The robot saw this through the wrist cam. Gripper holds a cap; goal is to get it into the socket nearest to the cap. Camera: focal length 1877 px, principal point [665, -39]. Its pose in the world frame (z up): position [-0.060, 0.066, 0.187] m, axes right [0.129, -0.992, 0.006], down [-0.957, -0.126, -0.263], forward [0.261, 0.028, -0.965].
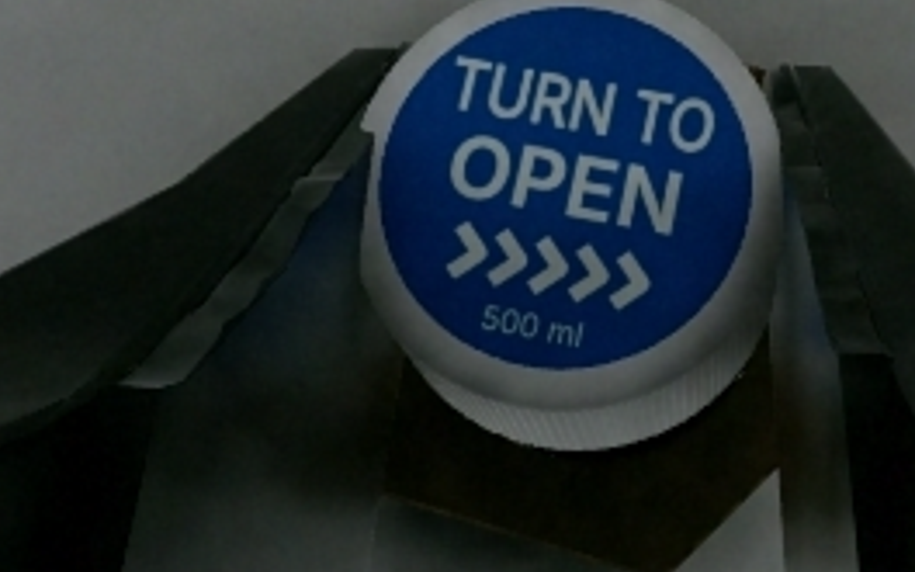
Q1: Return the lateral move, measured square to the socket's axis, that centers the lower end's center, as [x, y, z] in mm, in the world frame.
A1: [0.4, 0.1, 0.0]
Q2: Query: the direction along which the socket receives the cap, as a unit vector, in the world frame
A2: [0.00, 0.00, -1.00]
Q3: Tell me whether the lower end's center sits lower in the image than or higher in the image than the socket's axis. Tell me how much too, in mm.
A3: lower, 0.4 mm
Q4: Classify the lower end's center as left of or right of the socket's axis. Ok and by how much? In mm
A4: right, 0.1 mm
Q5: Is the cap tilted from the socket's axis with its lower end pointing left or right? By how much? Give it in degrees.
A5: right, 2°
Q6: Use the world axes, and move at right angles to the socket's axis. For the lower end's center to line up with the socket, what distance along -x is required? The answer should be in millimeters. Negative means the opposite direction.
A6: -0.4
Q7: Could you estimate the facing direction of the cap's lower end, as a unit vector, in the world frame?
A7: [-0.12, -0.04, -0.99]
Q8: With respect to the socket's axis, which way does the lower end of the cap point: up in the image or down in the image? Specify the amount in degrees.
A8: down, 7°
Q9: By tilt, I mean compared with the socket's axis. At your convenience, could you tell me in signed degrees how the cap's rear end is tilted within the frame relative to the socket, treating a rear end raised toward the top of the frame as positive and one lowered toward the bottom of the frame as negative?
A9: +7°
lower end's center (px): [582, 246]
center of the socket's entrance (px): [593, 279]
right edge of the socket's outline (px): [767, 279]
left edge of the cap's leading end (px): [383, 247]
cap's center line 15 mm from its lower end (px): [568, 194]
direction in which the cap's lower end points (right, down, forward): [0.02, 0.38, 0.93]
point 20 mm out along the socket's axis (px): [585, 255]
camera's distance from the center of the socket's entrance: 17.2 cm
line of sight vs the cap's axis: 14°
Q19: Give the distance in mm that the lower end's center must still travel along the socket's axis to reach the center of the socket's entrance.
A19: Hard to tell from nearly end-on: roughly 25 to 43 mm. A side view would help.
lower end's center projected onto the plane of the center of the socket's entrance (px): [594, 284]
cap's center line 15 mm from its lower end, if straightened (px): [574, 220]
